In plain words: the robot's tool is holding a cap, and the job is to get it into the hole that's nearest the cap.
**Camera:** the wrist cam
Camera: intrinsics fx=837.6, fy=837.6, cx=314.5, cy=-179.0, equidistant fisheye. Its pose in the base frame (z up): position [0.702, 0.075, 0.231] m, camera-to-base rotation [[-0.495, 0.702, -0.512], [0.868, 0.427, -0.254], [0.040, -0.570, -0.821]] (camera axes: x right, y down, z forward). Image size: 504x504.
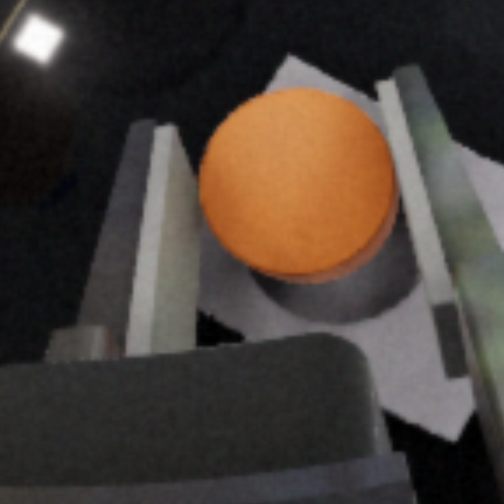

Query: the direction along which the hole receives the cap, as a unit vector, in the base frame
[0.00, 0.00, -1.00]
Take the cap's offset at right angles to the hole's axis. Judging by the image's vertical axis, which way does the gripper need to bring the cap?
Down
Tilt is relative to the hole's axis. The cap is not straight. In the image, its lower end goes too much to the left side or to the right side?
right
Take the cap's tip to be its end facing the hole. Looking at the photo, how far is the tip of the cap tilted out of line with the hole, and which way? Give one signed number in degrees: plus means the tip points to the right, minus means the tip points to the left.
8.8°
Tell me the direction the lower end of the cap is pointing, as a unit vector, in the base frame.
[-0.07, 0.13, -0.99]
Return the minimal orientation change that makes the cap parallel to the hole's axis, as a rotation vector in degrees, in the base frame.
[-8, -4, 0]
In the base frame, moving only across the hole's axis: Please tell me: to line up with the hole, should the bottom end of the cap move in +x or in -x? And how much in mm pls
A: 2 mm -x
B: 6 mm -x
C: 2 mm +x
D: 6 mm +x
C
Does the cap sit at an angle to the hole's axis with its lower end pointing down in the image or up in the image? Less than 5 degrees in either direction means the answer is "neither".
neither
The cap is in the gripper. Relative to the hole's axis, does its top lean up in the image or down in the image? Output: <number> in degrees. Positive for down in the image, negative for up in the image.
-0.1
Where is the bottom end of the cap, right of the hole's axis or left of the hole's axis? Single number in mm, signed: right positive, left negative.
-6
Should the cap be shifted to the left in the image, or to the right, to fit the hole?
It should be shifted to the right.
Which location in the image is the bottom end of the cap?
(308, 196)
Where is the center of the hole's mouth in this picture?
(338, 229)
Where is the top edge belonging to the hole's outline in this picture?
(337, 137)
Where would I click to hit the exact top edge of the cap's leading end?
(308, 111)
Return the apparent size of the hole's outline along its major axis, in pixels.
195
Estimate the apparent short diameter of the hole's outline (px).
186
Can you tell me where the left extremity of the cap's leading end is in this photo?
(219, 196)
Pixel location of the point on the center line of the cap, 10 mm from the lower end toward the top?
(300, 187)
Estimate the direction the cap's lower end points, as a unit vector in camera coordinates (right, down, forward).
[0.11, 0.57, 0.82]
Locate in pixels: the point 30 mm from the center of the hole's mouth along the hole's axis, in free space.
(351, 206)
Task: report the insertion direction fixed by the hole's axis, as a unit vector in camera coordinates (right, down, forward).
[-0.04, 0.57, 0.82]
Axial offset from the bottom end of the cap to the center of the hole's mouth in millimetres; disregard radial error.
Can't tell exactly from nearly end-on: about 0 to 11 mm. A look from the side would settle it.
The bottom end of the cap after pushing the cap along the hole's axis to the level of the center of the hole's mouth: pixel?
(307, 201)
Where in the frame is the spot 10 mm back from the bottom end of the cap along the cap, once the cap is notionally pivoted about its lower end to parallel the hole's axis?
(310, 187)
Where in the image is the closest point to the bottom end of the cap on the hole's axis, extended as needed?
(340, 226)
